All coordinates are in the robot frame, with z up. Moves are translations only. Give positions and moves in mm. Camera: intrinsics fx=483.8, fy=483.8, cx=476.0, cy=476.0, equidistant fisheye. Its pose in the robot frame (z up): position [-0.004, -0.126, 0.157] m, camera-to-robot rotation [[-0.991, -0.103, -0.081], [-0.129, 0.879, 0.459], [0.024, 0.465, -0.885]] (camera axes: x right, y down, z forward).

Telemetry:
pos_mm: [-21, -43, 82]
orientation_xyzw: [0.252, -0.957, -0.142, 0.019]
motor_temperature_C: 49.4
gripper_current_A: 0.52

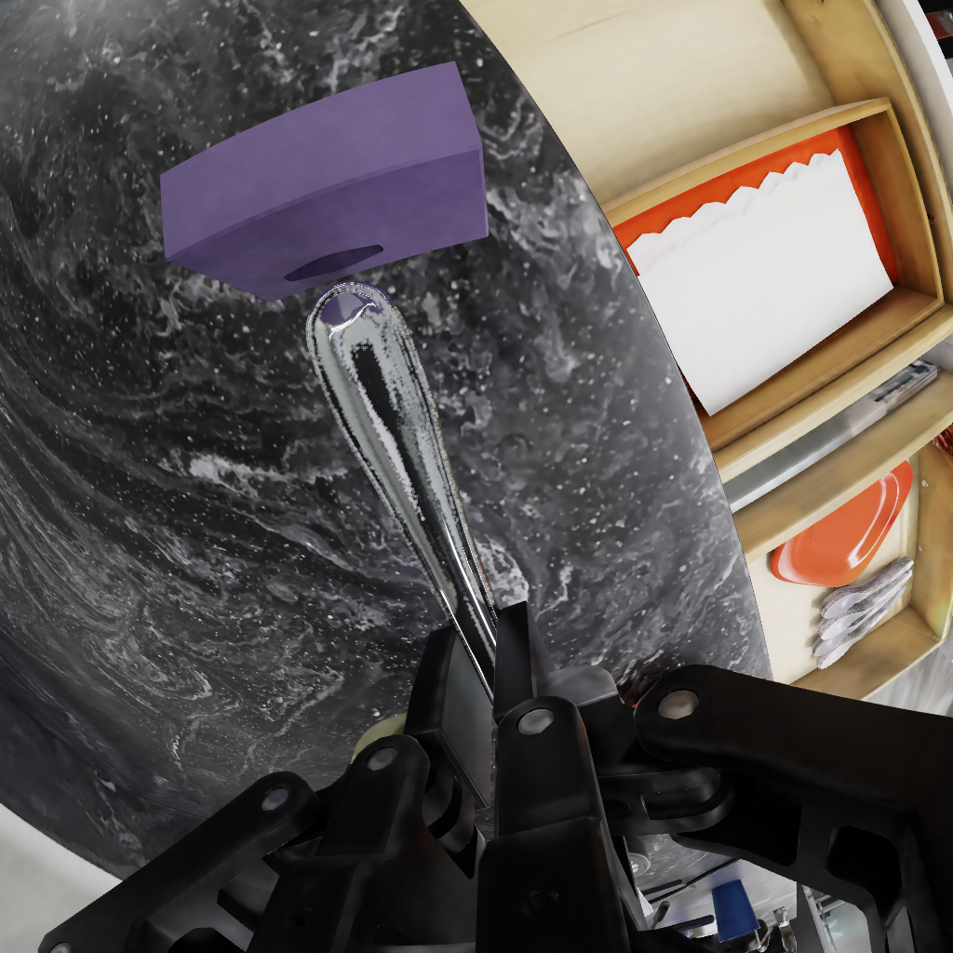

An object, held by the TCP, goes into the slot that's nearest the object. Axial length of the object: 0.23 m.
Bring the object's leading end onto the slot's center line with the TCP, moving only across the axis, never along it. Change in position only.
[0, 2, -5]

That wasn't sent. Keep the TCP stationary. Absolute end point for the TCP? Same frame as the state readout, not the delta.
[-21, -43, 82]
